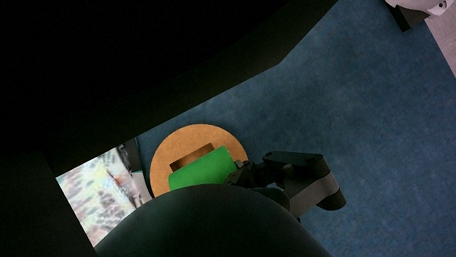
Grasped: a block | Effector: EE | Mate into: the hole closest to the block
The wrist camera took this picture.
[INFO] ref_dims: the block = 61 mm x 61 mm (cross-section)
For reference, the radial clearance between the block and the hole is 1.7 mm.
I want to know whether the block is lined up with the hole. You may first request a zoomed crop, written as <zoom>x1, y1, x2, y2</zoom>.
<zoom>110, 87, 280, 257</zoom>
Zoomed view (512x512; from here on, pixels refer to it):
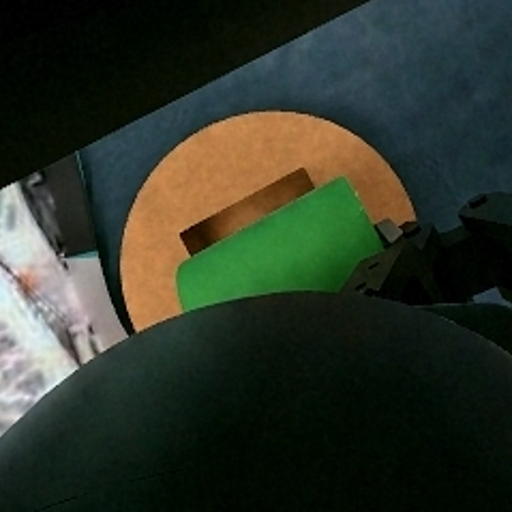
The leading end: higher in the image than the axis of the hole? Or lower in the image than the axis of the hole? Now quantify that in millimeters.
Lower, 1.3 mm
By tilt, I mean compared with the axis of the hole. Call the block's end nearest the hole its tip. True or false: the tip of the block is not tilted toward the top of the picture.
True
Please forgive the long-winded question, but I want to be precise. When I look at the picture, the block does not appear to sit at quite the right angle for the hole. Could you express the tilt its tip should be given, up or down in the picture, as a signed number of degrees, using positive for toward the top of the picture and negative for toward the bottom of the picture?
+5°
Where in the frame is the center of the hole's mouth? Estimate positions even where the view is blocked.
(274, 261)
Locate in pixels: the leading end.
(311, 270)
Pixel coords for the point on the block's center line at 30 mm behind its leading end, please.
(309, 283)
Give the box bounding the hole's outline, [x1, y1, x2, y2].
[178, 166, 368, 357]
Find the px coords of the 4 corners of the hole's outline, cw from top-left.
(178, 233), (303, 166), (368, 287), (244, 357)
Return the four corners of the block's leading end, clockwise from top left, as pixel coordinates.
(217, 242), (339, 175), (405, 297), (282, 369)
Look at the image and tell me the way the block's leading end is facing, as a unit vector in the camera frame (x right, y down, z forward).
[-0.05, 0.11, 0.99]
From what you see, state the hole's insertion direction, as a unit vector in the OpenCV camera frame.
[-0.08, 0.02, 1.00]
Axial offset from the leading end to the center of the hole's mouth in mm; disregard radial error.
Unclear from nearly end-on: probably 1 to 27 mm. A look from the side would help.
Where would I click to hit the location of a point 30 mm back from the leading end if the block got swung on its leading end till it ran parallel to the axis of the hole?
(311, 290)
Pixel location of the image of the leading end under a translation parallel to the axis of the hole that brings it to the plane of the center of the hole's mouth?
(311, 263)
